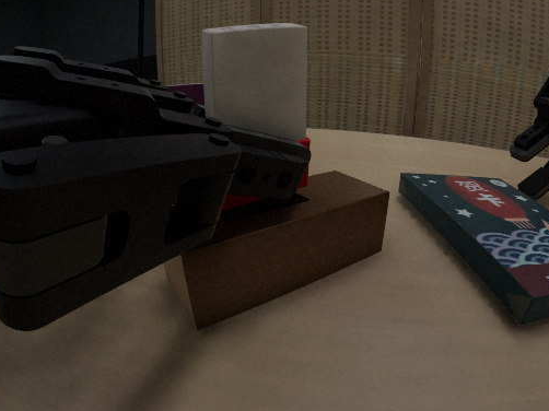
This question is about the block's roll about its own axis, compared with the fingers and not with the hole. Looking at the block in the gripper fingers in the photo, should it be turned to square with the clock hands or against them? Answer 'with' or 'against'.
against
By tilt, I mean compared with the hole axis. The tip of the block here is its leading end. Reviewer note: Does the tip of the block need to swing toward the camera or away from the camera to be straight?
The tip needs to swing 14° toward the camera.
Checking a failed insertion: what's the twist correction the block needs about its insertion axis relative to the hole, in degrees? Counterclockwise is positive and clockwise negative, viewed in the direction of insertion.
7°
